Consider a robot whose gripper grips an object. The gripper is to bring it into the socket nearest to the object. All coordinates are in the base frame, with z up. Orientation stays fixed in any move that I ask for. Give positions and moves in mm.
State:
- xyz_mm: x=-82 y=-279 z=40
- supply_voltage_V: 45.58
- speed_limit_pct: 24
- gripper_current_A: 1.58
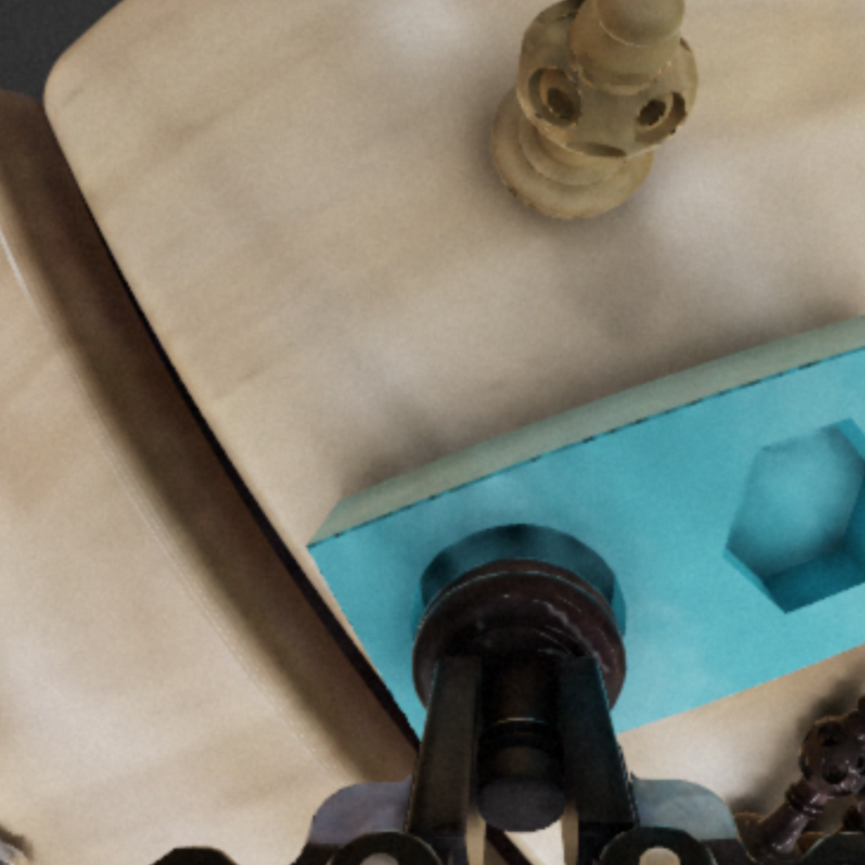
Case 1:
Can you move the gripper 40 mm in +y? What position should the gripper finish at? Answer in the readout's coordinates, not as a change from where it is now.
x=-82 y=-239 z=40

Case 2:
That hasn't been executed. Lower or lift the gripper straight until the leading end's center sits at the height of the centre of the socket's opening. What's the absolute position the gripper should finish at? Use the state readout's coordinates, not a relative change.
x=-82 y=-279 z=38
